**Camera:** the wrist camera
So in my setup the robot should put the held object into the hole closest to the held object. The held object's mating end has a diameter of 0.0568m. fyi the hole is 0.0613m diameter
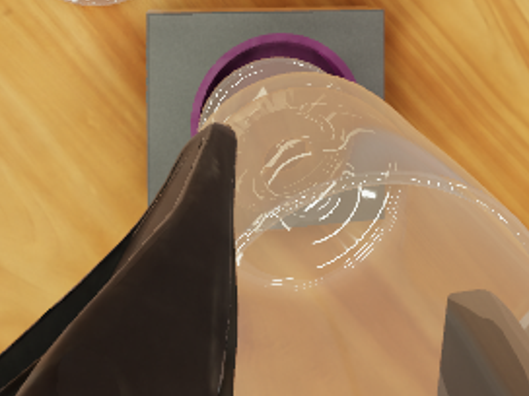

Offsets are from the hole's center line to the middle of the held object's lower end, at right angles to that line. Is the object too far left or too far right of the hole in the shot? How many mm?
Left, 3.5 mm

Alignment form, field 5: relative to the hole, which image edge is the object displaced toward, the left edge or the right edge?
Left edge

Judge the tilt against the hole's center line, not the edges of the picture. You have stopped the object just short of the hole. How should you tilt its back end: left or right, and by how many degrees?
Right, 2°

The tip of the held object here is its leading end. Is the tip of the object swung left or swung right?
It's swung right.

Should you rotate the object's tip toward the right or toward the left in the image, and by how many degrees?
Toward the left, 2°

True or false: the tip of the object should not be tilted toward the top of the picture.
True

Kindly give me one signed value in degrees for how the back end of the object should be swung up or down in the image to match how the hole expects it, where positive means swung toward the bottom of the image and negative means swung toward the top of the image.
-4°

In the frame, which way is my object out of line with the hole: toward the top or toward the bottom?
bottom

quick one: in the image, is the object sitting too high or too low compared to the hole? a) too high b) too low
b

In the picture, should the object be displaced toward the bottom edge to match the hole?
No
